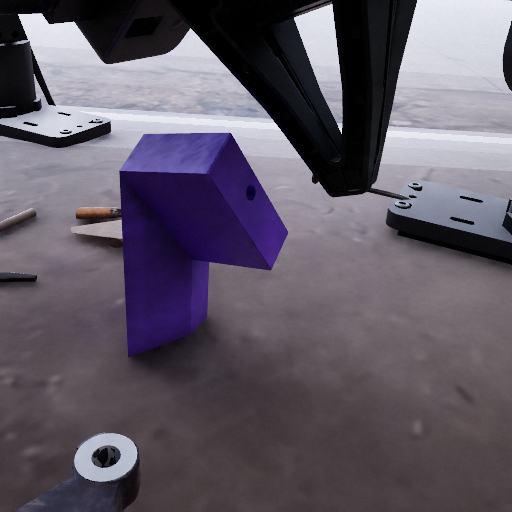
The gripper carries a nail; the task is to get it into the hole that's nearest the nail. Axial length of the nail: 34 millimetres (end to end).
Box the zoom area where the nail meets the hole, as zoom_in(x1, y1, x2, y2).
zoom_in(200, 80, 390, 270)
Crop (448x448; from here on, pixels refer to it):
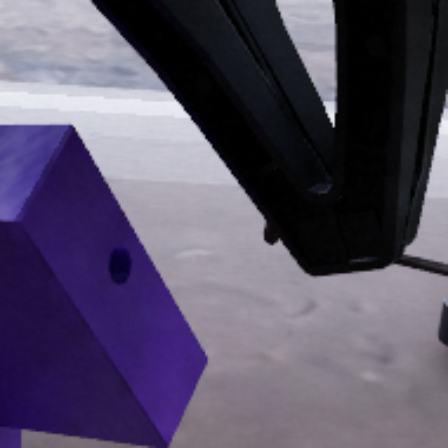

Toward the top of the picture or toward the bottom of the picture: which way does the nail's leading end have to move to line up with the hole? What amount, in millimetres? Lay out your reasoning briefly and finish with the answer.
Leading end at [271, 229], hole at [120, 265]
Gap along the axis ≈ 22.2 mm
Pushed straight in, it lands at [140, 225]
Its miss has a component of 40.9 px toward the top of the picture
Scale that way ≈ 6.75 px/mm
Offset = 40.9 / 6.75 = 6.1 mm
Final answer: down, 6.1 mm

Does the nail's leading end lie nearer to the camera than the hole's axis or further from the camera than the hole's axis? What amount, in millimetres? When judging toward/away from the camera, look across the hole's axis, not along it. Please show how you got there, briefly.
Leading end at [271, 229], hole at [120, 265]
Gap along the axis ≈ 22.2 mm
Pushed straight in, it lands at [140, 225]
Its miss has a component of 18.1 px further from the camera
Scale that way ≈ 3.69 px/mm
Offset = 18.1 / 3.69 = 4.9 mm
Final answer: further, 4.9 mm

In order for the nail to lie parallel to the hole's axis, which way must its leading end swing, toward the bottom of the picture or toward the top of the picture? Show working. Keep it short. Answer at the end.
Leading end at [271, 229]
20 mm back along its center line: [399, 258]
If it were straight, that would be at [404, 233]
The difference has a component of 25.4 px toward the bottom of the picture
At about 7.55 px/mm, that's 25.4 / 7.55 = 3.4 mm
Its back end leans asin(3.4 / 20) = 10° that way, so its leading end points toward the top of the picture
Final answer: down
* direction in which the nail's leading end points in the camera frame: [-0.80, -0.27, 0.54]
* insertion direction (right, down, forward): [-0.84, -0.10, 0.54]
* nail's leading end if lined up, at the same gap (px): [252, 272]
